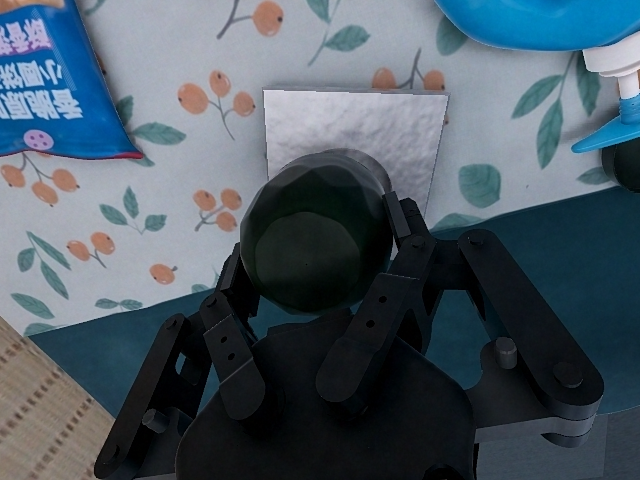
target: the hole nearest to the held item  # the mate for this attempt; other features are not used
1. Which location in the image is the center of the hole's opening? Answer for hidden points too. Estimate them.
(340, 199)

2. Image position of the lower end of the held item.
(324, 218)

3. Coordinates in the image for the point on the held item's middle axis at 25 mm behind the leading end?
(319, 231)

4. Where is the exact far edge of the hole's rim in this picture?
(339, 243)

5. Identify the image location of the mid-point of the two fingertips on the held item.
(318, 229)

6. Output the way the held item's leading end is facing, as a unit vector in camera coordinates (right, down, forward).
[0.12, -0.34, 0.93]

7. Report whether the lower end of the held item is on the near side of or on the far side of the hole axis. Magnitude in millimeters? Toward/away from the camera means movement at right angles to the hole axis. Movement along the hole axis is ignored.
11.2 mm to the near side

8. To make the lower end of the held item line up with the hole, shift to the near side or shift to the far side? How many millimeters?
11.2 mm to the far side

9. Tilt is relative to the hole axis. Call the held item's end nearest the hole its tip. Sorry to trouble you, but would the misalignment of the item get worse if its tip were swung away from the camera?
Yes

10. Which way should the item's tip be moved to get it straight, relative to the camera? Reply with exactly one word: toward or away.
toward

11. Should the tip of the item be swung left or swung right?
It should be swung left.

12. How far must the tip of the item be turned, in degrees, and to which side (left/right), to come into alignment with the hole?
4 degrees, left
